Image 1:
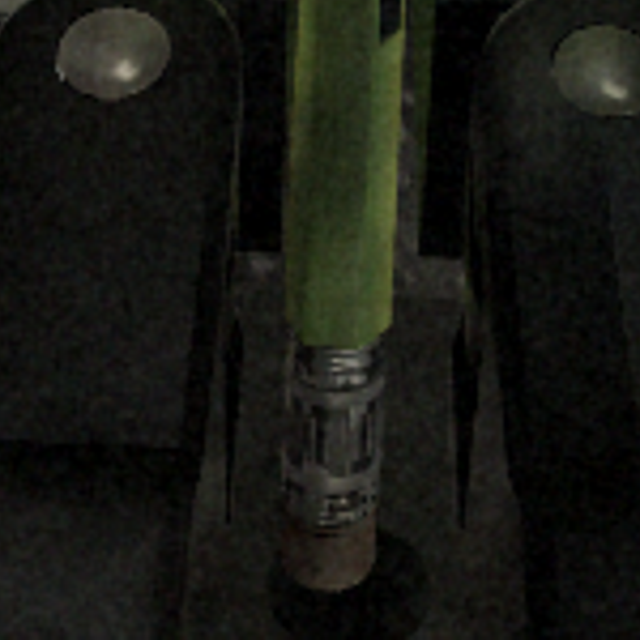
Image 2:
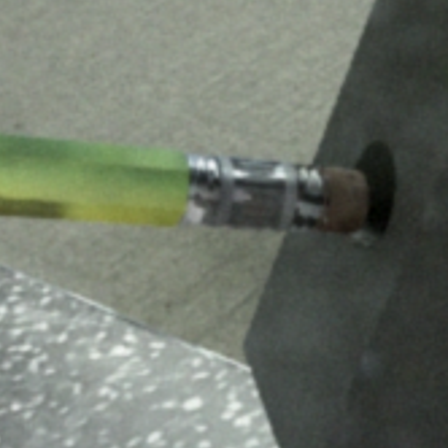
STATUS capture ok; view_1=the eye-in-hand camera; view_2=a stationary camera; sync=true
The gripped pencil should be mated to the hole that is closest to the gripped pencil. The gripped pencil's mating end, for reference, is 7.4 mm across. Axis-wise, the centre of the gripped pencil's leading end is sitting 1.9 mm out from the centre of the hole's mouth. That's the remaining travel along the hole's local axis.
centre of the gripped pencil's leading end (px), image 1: (327, 561)
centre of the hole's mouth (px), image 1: (349, 586)
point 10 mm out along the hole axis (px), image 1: (355, 471)
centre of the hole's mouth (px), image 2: (369, 196)
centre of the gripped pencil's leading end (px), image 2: (358, 202)
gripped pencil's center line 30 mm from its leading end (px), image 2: (70, 180)
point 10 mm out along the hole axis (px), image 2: (284, 182)
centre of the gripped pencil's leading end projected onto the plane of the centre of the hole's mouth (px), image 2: (374, 205)
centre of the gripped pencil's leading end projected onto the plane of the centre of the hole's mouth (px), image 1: (325, 583)

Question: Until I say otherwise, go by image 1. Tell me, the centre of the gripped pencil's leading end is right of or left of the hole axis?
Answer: left

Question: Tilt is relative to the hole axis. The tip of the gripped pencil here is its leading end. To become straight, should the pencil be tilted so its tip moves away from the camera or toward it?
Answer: It should be tilted so its tip moves away from the camera.

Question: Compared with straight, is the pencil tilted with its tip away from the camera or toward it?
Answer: It's tilted with its tip toward the camera.

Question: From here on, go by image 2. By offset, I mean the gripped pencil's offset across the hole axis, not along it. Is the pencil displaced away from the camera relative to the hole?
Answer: No

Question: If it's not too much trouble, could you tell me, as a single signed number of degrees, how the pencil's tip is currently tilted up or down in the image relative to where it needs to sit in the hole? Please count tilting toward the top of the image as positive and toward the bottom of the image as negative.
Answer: +4°
